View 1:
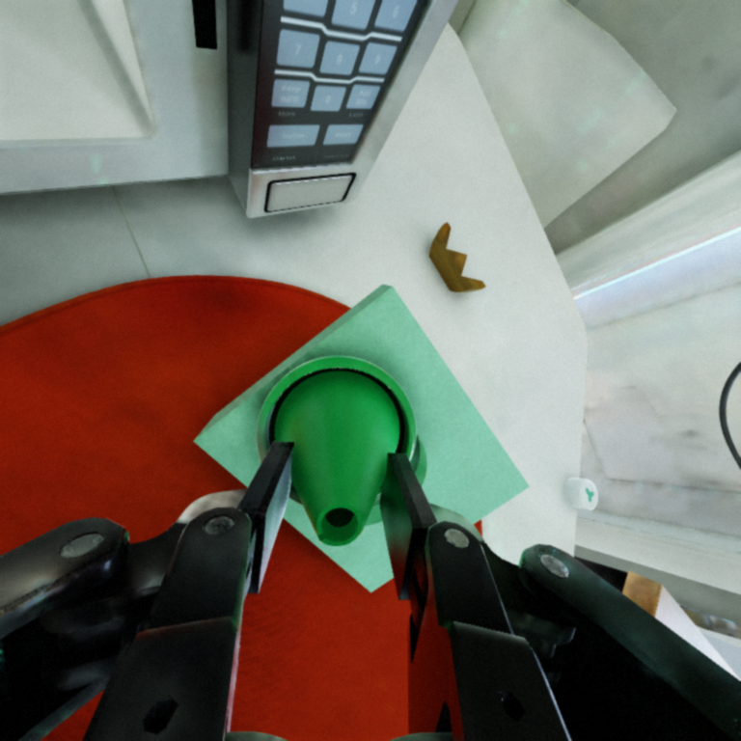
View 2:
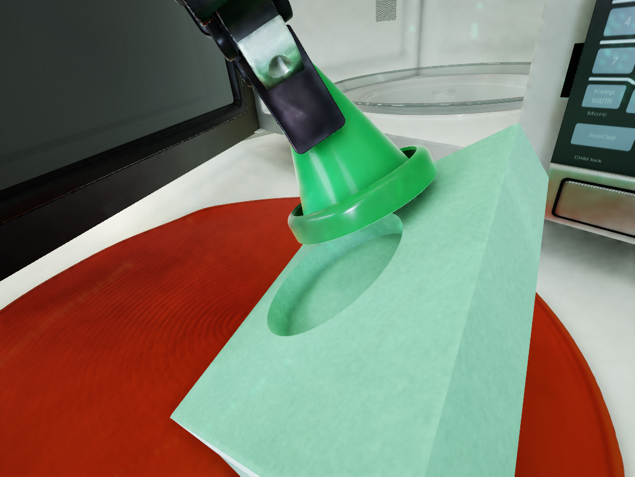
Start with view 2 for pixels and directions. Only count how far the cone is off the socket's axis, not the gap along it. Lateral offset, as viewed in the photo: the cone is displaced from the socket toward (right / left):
Right
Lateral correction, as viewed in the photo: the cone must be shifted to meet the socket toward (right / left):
Left
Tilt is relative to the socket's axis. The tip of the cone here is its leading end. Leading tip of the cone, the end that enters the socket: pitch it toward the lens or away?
Away
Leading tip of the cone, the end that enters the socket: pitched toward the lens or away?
Toward the lens
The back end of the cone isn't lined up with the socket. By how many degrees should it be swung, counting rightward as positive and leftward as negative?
-10°
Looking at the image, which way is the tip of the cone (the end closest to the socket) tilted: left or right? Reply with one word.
left
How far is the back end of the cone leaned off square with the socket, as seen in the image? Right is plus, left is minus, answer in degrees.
10°
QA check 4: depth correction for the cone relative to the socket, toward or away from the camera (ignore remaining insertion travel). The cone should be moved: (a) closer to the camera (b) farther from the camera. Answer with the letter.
a
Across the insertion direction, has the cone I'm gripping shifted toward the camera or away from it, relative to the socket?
It has shifted away from the camera.
